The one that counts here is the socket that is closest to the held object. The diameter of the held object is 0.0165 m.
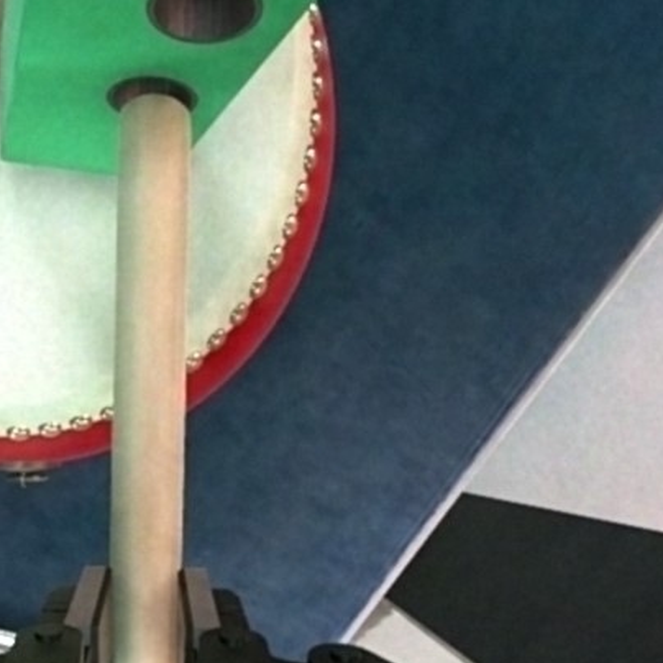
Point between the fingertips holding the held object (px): [144, 617]
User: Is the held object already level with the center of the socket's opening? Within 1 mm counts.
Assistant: No
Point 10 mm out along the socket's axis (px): [151, 144]
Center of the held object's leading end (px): [155, 108]
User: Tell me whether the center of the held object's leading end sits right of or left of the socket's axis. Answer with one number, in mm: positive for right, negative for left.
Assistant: 0.7
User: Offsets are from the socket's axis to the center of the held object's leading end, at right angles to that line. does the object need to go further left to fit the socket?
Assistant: yes
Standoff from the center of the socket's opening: 5.2 mm
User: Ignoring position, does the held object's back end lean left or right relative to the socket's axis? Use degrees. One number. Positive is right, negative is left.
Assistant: 0
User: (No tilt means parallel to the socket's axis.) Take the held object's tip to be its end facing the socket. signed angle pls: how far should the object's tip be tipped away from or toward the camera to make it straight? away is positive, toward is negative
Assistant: -6°
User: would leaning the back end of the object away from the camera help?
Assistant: yes
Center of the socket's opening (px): [152, 99]
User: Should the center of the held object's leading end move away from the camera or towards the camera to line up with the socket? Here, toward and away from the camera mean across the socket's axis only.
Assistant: Away
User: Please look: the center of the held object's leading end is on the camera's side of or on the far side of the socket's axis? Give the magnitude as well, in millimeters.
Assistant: Camera's side, 7.7 mm
